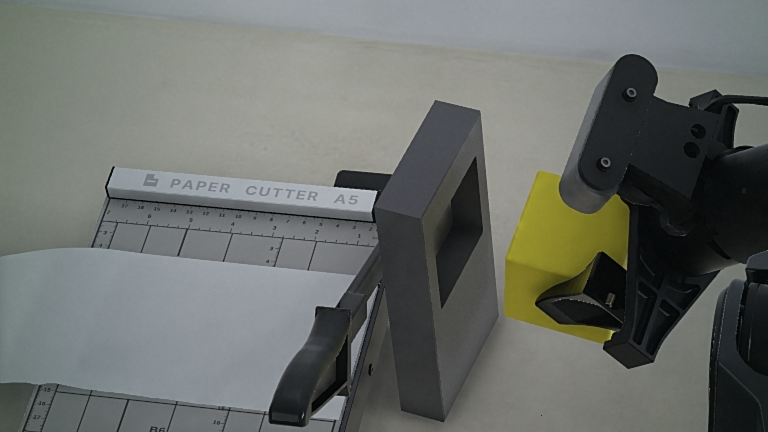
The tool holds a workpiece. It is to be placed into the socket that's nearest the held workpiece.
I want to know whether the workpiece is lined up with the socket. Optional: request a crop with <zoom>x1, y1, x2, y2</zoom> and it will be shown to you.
<zoom>270, 120, 580, 430</zoom>
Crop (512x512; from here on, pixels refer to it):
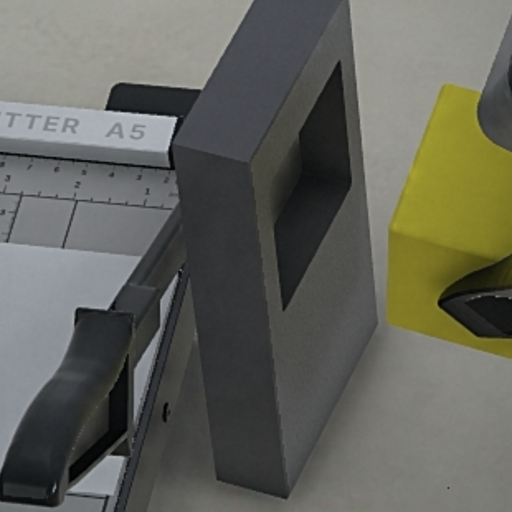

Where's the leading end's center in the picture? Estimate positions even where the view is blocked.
[413, 203]

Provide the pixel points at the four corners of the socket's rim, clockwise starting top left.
[340, 57], [352, 185], [283, 314], [268, 187]

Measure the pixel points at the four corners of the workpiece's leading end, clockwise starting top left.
[442, 79], [438, 180], [384, 325], [386, 227]

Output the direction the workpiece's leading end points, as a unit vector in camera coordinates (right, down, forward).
[-0.95, -0.26, 0.19]

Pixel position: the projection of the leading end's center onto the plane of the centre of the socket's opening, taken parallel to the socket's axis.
[318, 179]

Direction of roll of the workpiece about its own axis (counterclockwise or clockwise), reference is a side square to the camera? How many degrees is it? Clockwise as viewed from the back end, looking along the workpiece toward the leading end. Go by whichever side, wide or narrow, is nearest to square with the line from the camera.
Clockwise, 31.5°

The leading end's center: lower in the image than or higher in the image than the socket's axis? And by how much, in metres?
Higher, 0.003 m

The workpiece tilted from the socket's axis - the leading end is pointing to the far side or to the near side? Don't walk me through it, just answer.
Near side

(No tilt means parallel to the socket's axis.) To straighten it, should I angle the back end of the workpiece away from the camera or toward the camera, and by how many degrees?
Toward the camera, 8.1 degrees

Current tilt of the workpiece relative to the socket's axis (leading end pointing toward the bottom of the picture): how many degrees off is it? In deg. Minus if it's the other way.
-1.3

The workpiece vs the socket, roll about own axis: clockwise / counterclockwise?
Counterclockwise

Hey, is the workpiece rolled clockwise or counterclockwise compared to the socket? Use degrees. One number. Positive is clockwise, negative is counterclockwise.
-8.2
